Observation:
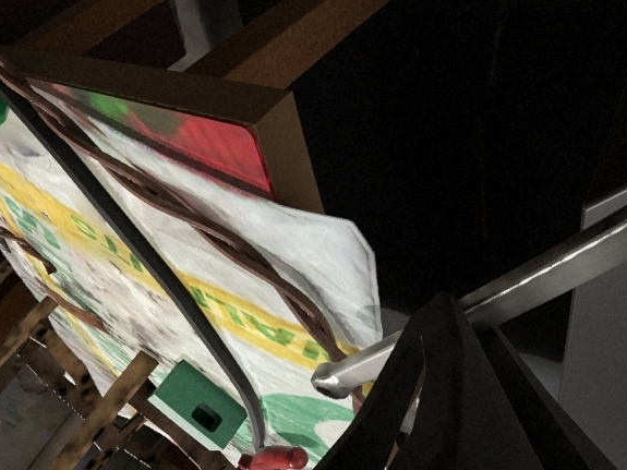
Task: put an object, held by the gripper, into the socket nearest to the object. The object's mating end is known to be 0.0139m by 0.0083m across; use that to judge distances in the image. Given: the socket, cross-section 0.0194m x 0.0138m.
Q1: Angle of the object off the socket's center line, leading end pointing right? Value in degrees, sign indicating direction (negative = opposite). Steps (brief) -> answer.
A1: Leading end at [322, 385]
50 mm back along its center line: [405, 348]
If it were straight, that would be at [393, 363]
The difference has a component of 12.3 px right
At about 3.17 px/mm, that's 12.3 / 3.17 = 3.9 mm
Its back end leans asin(3.9 / 50) = 4° that way, so its leading end points left
Answer: -4
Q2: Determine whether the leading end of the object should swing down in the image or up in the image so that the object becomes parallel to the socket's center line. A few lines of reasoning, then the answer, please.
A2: Leading end at [322, 385]
50 mm back along its center line: [405, 348]
If it were straight, that would be at [393, 363]
The difference has a component of 17.4 px up in the image
At about 3.47 px/mm, that's 17.4 / 3.47 = 5.0 mm
Its back end leans asin(5.0 / 50) = 6° that way, so its leading end points down in the image
Answer: Up
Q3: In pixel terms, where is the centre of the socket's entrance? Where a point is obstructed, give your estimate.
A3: [206, 417]
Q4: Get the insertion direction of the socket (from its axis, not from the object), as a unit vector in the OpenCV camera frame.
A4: [-0.55, 0.43, 0.72]
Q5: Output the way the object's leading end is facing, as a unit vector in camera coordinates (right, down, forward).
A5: [-0.61, 0.49, 0.62]
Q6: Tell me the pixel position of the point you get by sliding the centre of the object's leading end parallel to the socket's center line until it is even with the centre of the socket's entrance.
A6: [206, 417]
